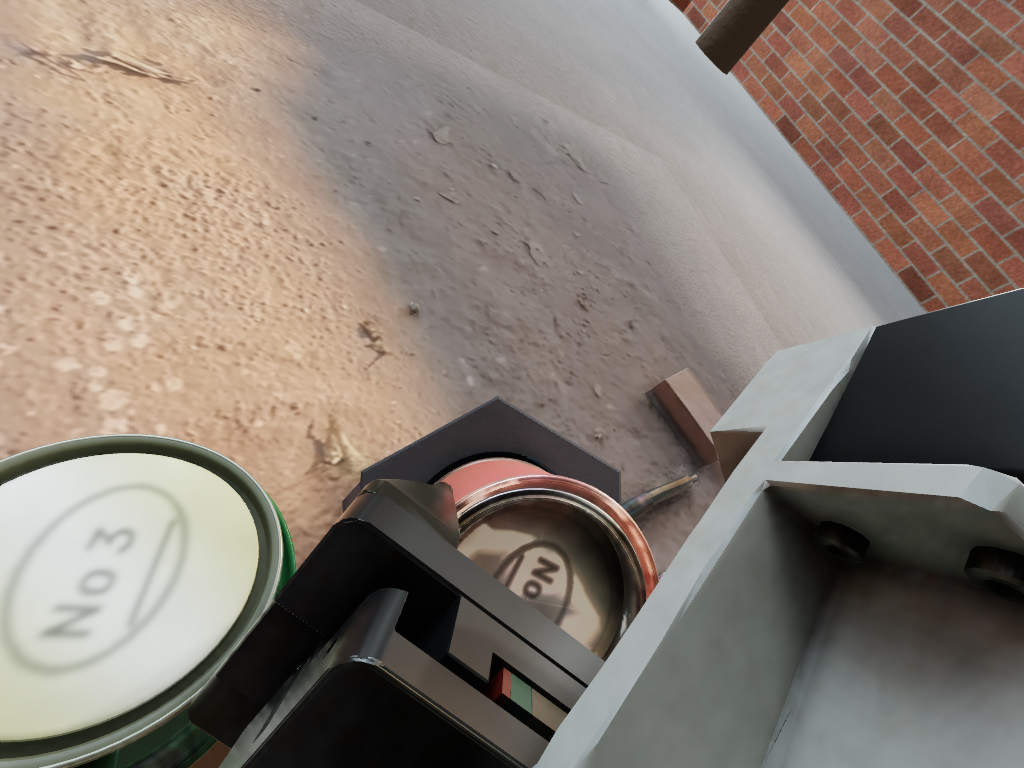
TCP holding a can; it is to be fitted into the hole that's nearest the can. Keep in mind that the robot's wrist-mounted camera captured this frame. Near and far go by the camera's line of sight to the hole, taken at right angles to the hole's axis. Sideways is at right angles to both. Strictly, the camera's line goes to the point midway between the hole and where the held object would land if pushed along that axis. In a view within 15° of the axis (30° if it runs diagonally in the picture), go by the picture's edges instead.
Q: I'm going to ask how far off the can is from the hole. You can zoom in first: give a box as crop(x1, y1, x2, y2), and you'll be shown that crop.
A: crop(230, 338, 660, 768)
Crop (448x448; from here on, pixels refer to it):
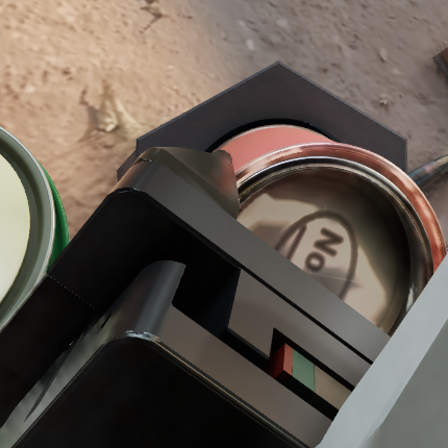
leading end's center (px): [277, 222]
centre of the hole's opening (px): [276, 220]
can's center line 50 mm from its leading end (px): [302, 269]
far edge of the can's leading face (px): [317, 310]
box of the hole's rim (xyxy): [173, 118, 373, 328]
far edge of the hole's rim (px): [320, 314]
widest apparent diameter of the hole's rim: 212 px
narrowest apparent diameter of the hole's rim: 196 px
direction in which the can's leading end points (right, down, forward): [-0.19, 0.08, 0.98]
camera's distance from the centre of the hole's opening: 20.8 cm
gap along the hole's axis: 4.3 mm
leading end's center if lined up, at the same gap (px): [277, 223]
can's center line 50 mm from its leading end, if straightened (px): [296, 263]
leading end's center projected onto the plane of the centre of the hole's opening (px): [275, 219]

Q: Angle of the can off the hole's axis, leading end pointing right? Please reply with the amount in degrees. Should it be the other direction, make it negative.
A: -1

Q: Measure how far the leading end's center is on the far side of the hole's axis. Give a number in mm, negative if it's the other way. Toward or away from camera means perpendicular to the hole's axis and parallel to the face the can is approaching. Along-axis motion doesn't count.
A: -0.5

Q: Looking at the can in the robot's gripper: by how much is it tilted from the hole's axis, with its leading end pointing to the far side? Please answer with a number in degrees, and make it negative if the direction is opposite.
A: -3
